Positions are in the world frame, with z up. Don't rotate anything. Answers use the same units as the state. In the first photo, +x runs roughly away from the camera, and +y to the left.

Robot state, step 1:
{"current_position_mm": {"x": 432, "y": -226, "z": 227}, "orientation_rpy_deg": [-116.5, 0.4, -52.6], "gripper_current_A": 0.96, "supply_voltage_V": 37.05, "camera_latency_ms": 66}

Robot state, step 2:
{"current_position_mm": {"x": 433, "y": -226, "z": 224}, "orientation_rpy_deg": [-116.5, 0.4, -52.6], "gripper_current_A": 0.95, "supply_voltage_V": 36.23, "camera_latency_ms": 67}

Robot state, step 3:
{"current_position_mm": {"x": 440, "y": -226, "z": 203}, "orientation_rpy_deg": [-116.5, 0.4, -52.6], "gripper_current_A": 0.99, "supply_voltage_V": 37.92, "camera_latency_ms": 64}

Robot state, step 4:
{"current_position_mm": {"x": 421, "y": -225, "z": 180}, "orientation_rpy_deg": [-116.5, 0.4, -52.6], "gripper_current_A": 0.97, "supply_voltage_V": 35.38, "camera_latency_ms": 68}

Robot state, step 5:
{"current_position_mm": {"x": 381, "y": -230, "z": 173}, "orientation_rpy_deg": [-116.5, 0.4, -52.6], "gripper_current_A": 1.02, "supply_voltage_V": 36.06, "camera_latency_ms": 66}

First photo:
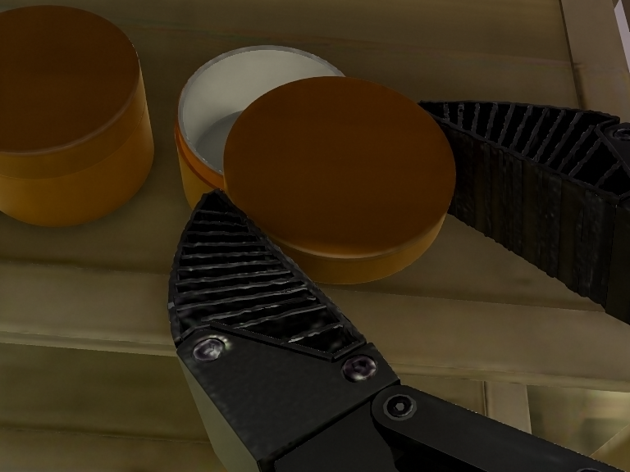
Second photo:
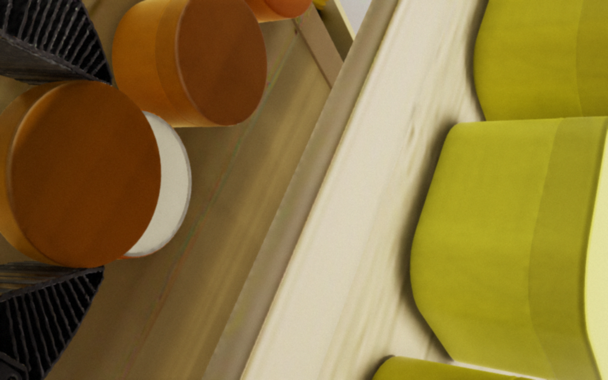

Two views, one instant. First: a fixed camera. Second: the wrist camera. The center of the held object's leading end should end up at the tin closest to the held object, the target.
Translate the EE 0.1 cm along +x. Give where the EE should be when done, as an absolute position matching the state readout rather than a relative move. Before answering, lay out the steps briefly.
Now at {"x": 381, "y": -230, "z": 173}
Move by {"x": 1, "y": 0, "z": 0}
x: 381 + 1 = 382
y: -230 + 0 = -230
z: 173 + 0 = 173
=> {"x": 382, "y": -230, "z": 173}
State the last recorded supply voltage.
36.06 V
